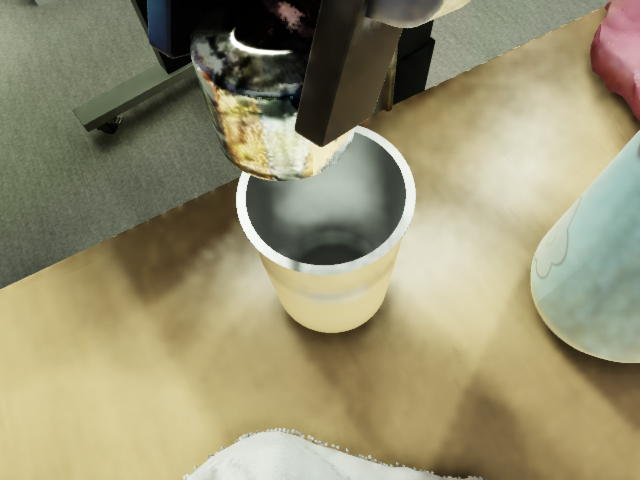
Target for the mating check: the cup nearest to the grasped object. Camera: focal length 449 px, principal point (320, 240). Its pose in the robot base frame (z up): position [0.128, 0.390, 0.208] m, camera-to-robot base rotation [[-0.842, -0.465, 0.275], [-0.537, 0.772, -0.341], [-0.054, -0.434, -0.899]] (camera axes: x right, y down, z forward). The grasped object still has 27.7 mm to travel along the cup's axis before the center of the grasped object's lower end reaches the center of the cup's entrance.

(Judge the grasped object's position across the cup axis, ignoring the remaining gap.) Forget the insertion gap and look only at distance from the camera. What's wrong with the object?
Too far from the camera.
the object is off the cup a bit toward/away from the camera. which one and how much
away, 5.5 mm
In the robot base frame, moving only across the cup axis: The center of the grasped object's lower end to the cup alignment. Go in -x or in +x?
-x
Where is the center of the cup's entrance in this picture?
(325, 192)
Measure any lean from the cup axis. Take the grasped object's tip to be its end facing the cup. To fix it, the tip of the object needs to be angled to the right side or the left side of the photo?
It needs to be angled to the right side.
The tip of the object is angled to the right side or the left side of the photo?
It is angled to the left side.
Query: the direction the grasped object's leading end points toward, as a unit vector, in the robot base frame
[0.02, 0.06, -1.00]
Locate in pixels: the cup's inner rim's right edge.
(404, 181)
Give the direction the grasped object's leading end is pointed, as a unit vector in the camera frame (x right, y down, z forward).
[0.01, 0.47, 0.88]
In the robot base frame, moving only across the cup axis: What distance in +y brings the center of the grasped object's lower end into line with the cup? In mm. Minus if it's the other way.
-1.5
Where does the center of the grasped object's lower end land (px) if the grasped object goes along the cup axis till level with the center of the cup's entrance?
(296, 181)
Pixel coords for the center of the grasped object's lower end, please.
(285, 125)
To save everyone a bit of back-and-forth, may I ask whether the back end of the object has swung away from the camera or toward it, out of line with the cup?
Away
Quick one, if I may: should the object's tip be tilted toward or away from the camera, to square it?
Away
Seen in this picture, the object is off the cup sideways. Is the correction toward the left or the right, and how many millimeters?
Toward the right, 8.9 mm
